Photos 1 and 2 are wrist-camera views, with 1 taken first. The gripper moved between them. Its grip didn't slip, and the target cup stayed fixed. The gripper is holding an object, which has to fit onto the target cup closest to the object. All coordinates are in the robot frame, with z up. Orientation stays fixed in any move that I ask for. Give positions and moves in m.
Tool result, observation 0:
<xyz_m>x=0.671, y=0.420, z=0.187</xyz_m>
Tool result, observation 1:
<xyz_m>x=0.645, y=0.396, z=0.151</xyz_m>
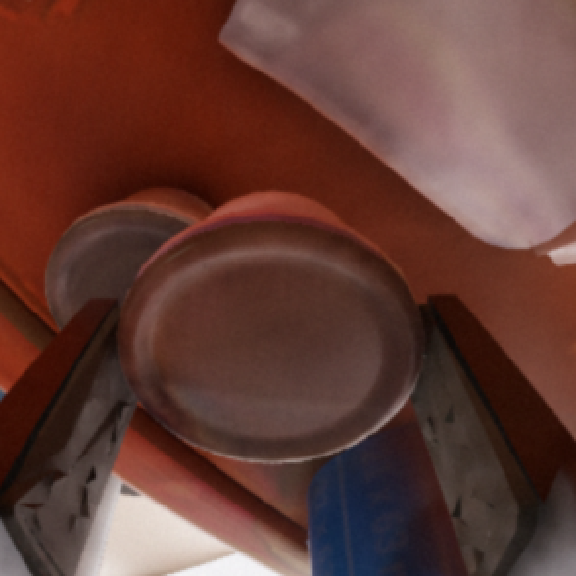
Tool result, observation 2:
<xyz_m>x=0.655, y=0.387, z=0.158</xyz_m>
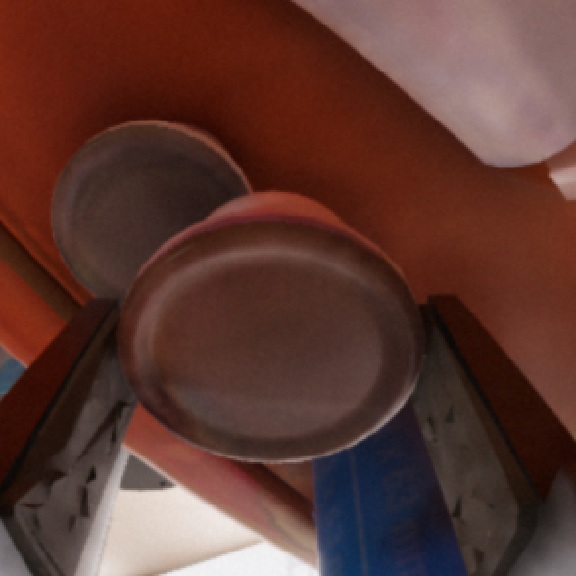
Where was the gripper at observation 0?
x=0.671, y=0.420, z=0.187
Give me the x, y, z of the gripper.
x=0.655, y=0.387, z=0.158
